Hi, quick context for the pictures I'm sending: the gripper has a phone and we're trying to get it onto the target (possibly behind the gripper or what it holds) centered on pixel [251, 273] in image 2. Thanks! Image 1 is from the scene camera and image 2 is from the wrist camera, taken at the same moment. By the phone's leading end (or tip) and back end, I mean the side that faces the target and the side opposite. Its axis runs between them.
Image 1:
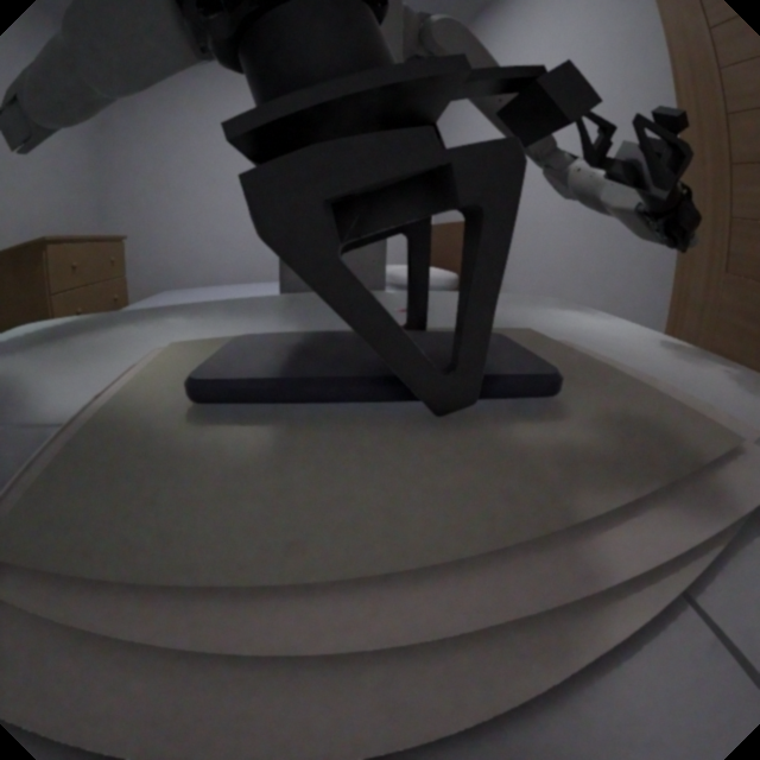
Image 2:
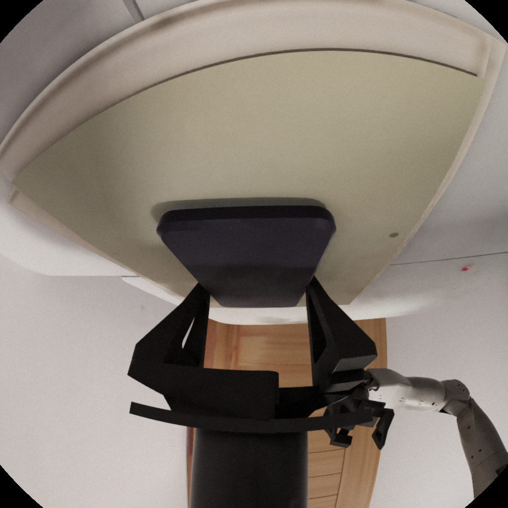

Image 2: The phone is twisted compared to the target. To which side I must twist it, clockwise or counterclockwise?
Counterclockwise
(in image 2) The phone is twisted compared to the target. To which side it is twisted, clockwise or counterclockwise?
Clockwise
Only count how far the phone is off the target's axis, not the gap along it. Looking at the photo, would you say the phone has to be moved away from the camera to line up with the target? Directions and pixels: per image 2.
Yes
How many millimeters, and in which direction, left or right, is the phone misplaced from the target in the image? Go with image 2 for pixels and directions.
1.7 mm, right
